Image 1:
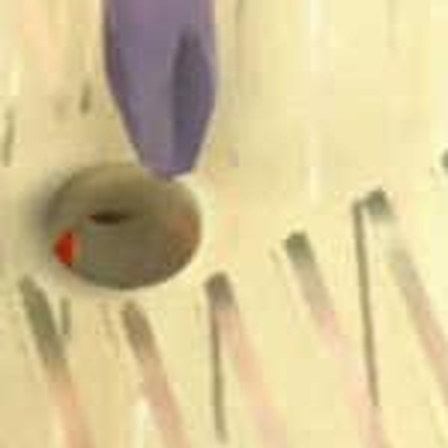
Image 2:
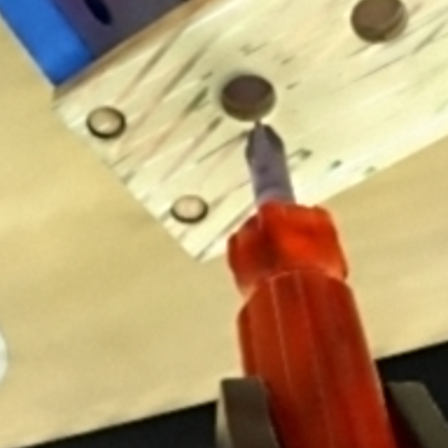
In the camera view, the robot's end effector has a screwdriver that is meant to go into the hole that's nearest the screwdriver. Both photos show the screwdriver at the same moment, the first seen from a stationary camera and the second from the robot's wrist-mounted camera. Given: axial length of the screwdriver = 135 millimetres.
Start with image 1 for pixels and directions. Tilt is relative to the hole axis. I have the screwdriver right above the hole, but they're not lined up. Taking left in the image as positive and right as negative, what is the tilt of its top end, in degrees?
6°
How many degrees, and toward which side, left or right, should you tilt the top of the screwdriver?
6 degrees, right
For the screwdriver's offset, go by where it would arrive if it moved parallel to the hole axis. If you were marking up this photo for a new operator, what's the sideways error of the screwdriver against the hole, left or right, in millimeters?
Right, 4 mm
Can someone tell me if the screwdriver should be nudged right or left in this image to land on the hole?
It should be nudged left.
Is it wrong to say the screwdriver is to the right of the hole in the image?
No
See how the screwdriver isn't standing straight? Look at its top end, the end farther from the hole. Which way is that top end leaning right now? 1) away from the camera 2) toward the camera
1
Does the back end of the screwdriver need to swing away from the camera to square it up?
No
